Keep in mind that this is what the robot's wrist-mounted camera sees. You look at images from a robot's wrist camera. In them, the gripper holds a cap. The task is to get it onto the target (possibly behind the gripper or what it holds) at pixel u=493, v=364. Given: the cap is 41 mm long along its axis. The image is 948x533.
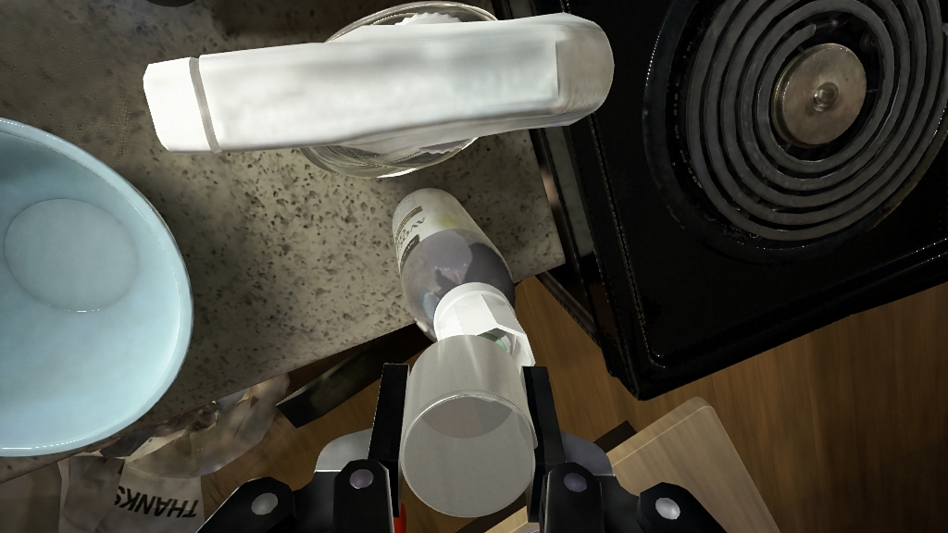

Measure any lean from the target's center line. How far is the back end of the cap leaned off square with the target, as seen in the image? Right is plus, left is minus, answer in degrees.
-5°

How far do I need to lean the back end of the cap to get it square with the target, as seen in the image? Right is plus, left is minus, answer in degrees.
5°

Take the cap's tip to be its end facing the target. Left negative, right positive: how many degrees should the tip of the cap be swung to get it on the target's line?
-5°

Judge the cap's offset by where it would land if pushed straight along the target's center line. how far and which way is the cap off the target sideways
11.6 mm left

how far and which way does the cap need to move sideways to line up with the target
11.6 mm right

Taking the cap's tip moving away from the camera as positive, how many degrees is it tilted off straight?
10°

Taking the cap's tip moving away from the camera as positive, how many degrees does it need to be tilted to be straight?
-10°
